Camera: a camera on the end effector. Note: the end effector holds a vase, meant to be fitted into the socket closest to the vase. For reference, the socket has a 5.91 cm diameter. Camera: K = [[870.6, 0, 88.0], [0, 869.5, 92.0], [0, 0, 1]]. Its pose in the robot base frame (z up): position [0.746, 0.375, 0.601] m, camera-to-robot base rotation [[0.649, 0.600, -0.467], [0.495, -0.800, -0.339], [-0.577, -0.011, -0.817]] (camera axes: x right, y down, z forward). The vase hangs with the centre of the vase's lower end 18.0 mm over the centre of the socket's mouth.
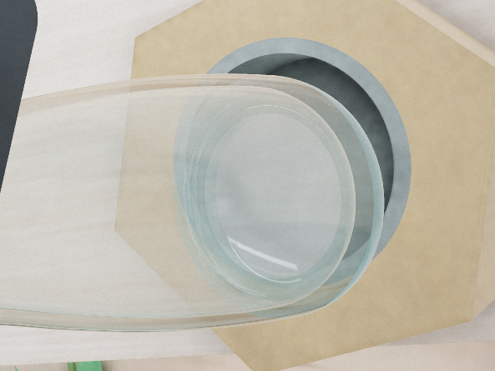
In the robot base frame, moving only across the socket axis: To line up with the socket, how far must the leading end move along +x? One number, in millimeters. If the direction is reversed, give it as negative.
-10
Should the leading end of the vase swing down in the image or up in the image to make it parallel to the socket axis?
Up
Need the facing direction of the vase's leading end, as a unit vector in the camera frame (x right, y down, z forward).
[0.74, 0.04, 0.68]
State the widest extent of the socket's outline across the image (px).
221
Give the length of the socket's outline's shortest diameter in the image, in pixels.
205
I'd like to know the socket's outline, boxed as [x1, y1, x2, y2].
[186, 53, 393, 273]
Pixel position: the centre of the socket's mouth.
(282, 162)
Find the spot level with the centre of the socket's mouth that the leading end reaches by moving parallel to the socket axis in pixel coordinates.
(309, 188)
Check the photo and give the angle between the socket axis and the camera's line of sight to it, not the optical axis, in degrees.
23
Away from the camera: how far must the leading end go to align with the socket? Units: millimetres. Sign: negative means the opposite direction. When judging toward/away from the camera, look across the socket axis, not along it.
6
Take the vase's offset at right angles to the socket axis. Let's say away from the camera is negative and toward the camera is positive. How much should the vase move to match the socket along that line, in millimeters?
-6 mm
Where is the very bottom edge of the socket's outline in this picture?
(304, 272)
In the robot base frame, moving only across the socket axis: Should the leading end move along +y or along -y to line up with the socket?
+y
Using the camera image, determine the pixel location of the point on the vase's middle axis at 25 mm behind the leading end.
(219, 198)
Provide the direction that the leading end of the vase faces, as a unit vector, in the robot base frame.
[0.19, 0.10, -0.98]
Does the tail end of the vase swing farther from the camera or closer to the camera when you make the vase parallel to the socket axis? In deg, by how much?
12 degrees closer
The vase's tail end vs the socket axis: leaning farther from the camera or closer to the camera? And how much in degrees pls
12 degrees farther
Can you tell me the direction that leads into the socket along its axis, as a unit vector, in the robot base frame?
[0.00, 0.00, -1.00]
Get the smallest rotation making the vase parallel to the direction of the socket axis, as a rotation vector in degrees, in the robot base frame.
[-6, 11, 0]
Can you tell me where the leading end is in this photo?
(283, 194)
